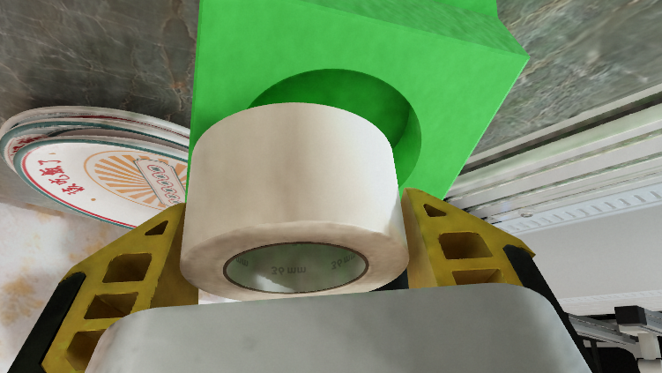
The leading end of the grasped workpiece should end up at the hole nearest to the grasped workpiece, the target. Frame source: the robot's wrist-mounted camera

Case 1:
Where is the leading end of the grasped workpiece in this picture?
(294, 168)
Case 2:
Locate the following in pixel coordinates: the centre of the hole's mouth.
(328, 153)
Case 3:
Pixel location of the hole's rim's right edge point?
(421, 148)
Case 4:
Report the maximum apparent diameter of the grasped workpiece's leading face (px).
201
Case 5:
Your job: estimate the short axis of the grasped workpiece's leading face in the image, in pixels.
111
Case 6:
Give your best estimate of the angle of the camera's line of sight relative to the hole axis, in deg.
39
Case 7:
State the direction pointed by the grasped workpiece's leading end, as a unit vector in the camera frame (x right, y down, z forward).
[-0.06, -0.86, 0.51]
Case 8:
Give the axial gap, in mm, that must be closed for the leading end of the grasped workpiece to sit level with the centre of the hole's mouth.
11.3 mm
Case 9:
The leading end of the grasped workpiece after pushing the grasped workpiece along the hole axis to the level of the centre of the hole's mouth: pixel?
(293, 147)
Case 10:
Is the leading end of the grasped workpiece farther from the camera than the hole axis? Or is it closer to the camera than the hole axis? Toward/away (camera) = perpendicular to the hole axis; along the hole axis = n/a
Closer
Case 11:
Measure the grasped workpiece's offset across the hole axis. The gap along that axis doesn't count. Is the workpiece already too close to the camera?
Yes
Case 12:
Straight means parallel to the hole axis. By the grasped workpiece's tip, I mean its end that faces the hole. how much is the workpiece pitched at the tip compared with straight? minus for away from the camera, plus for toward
+16°
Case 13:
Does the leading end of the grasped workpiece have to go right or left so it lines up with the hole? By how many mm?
12.4 mm right
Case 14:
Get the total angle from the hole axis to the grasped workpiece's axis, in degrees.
16
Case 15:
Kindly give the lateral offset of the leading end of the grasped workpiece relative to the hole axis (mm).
12.9
